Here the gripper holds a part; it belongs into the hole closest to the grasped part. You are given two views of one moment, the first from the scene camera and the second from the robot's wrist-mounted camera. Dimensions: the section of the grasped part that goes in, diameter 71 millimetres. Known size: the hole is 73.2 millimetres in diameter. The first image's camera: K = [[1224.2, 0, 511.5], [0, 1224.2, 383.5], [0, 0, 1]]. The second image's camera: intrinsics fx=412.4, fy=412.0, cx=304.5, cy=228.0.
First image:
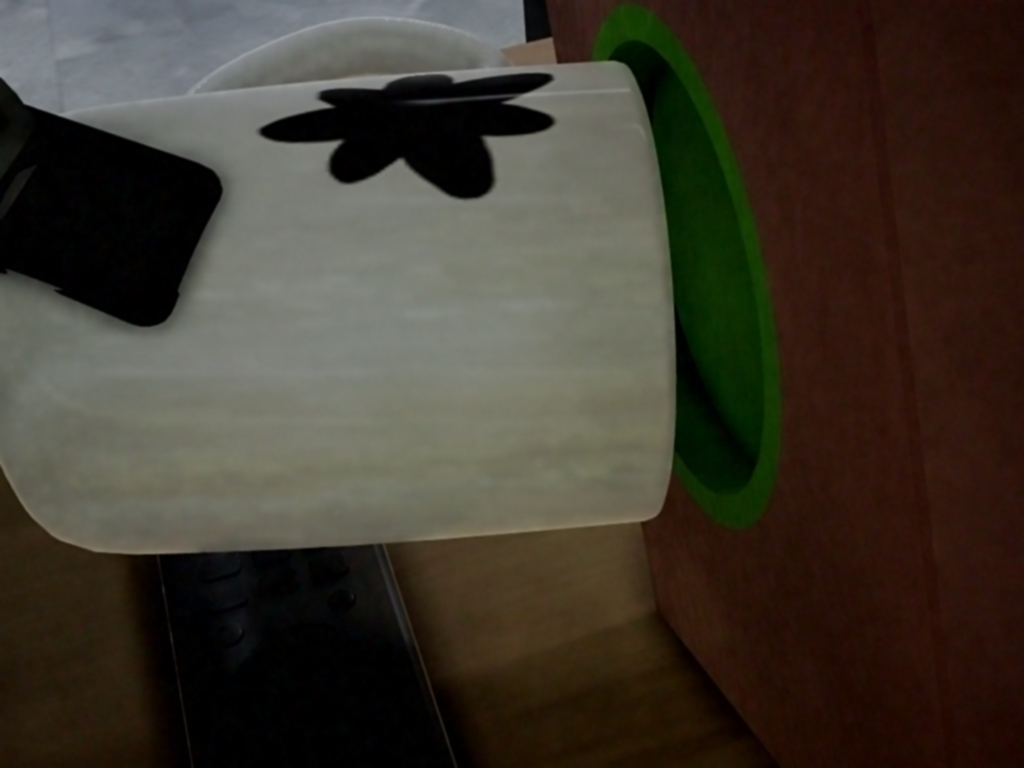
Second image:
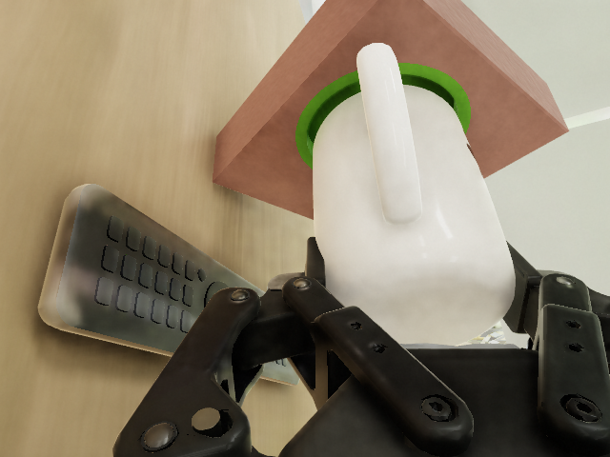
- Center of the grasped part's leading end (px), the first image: (635, 293)
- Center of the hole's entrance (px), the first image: (668, 273)
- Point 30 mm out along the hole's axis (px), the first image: (487, 316)
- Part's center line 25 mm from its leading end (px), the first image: (476, 305)
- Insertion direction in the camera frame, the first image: [0.96, -0.24, 0.14]
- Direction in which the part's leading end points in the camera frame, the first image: [1.00, -0.08, 0.04]
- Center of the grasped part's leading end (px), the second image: (385, 149)
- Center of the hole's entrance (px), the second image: (381, 135)
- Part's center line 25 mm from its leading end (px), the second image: (392, 184)
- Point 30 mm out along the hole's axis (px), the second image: (389, 185)
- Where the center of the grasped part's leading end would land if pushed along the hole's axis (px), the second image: (383, 139)
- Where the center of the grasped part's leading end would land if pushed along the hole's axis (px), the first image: (675, 283)

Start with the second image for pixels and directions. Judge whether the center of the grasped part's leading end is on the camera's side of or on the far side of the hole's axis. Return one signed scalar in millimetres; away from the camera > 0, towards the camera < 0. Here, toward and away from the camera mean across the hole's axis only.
3.1

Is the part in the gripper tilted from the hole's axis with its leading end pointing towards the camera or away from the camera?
Away

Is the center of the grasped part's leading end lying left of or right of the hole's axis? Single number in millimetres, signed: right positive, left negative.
0.9

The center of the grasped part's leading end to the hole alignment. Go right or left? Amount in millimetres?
0.9 mm left
